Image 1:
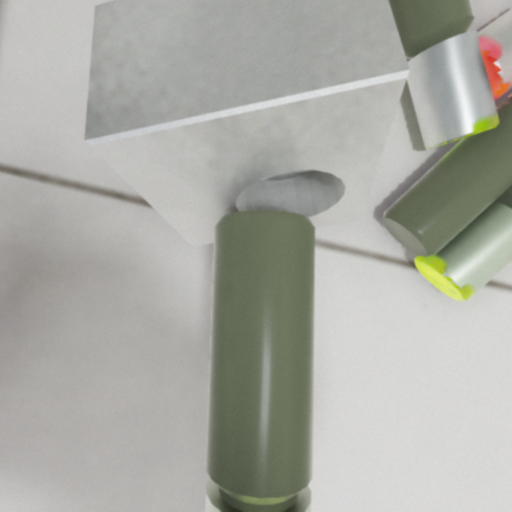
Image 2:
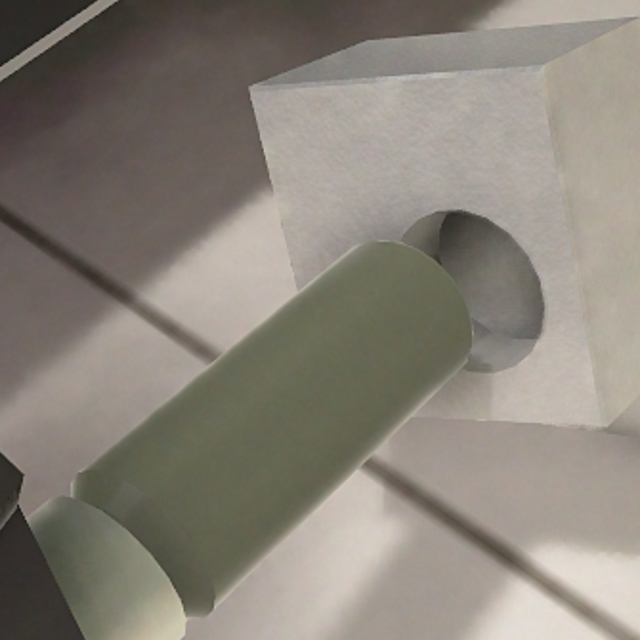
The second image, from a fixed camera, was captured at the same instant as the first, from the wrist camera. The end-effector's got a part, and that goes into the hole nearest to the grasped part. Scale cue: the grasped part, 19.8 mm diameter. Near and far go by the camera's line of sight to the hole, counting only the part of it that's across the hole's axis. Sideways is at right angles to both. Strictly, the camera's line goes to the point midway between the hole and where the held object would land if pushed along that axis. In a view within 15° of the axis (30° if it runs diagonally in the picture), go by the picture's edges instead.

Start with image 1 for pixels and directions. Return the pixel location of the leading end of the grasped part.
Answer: (264, 219)

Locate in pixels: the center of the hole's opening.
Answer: (289, 199)

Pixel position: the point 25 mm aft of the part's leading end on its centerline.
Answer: (261, 347)

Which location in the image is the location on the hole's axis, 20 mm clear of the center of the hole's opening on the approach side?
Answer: (303, 297)

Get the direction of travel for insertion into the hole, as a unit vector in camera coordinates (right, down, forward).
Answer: [-0.08, -0.94, 0.32]

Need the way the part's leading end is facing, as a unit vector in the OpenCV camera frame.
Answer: [0.03, -1.00, 0.09]

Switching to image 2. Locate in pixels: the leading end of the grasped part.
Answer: (414, 301)

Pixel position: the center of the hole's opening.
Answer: (467, 292)

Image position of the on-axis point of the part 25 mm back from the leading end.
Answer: (281, 421)

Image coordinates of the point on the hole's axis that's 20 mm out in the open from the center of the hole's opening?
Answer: (376, 355)

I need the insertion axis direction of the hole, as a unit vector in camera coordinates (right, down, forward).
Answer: [0.44, -0.36, 0.82]

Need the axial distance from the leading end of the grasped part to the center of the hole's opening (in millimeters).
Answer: 3.5

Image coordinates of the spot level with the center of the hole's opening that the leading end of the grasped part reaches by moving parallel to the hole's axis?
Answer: (430, 291)

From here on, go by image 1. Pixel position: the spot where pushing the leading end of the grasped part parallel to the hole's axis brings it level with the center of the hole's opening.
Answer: (262, 203)

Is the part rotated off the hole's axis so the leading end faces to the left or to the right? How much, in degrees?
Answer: 8° right

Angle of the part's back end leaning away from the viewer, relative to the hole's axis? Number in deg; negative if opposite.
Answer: +13

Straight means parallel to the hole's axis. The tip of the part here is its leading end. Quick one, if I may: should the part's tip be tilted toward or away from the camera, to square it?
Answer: Away

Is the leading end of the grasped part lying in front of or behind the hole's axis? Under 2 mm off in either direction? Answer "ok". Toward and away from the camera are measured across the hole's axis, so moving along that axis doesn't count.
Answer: ok

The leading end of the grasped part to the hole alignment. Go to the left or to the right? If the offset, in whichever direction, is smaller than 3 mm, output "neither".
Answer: right

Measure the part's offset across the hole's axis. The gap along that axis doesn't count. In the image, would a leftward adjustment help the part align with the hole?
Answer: No

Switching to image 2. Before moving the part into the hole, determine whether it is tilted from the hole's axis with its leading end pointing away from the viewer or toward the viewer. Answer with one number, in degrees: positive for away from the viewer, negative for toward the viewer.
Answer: -14

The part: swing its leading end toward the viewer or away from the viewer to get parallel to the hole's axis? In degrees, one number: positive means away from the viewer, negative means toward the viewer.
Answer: +14
